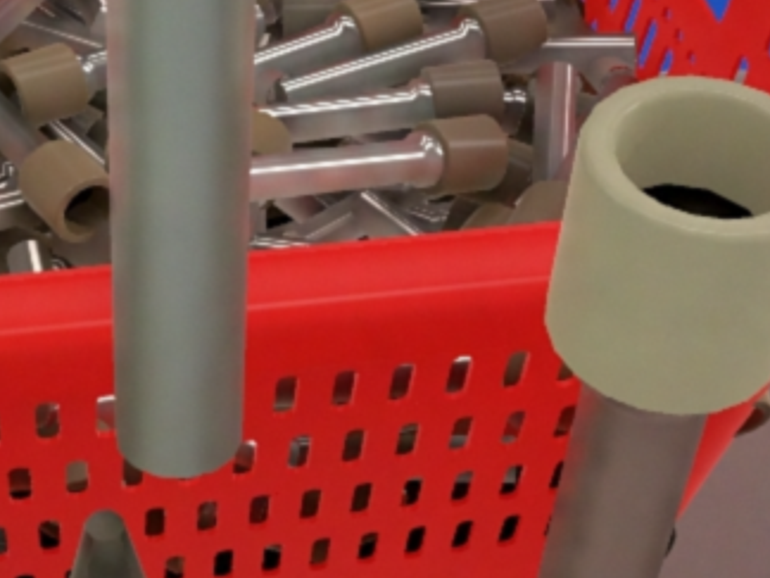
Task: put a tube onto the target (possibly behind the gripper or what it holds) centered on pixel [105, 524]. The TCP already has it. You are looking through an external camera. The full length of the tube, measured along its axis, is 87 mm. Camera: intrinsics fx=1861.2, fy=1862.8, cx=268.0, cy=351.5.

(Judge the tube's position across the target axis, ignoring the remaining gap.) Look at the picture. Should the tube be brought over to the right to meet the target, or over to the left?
left

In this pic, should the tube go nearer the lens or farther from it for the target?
Nearer

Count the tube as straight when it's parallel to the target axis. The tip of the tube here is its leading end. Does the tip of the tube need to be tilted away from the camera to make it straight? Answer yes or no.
yes

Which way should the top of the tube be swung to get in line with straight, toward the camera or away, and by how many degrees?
Toward the camera, 8°

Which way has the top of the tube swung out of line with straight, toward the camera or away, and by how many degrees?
Away from the camera, 8°
